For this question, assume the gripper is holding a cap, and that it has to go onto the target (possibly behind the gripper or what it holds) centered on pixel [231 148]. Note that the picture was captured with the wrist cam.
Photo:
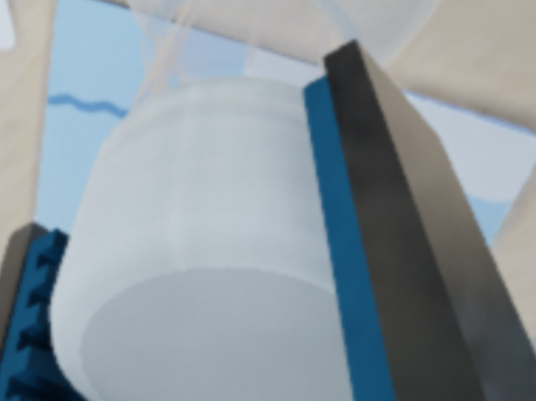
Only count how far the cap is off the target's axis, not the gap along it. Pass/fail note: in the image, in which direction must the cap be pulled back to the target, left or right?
Left
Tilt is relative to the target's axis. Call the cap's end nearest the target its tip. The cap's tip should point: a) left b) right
b
